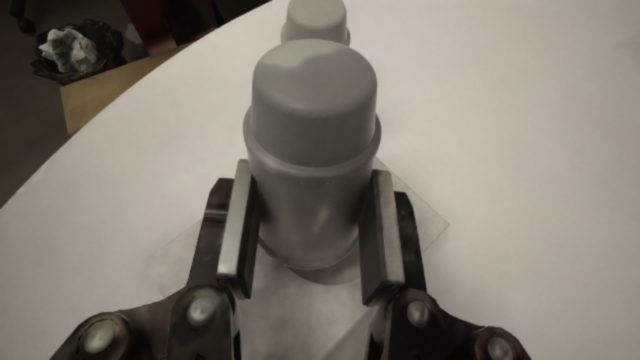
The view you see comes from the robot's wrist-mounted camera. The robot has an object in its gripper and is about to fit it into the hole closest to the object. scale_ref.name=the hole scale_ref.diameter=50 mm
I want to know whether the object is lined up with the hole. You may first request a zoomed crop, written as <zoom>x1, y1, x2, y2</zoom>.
<zoom>110, 30, 440, 360</zoom>
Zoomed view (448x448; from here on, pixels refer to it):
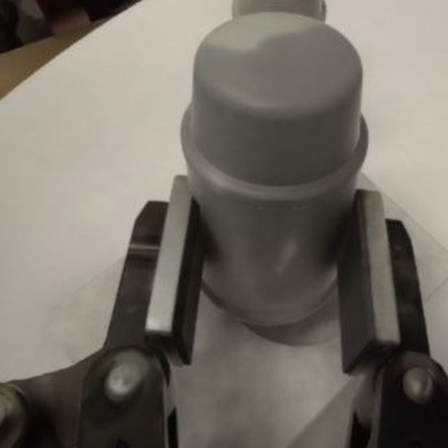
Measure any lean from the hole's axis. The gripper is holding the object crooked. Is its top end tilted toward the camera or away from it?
away
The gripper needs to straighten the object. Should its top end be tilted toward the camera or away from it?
toward
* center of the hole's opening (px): [297, 262]
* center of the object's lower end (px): [268, 253]
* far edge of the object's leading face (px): [279, 194]
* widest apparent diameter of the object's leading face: 151 px
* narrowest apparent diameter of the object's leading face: 133 px
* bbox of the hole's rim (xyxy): [217, 191, 377, 346]
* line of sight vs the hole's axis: 19 deg
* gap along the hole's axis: 6 mm
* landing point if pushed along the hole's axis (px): [267, 259]
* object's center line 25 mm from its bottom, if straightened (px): [270, 220]
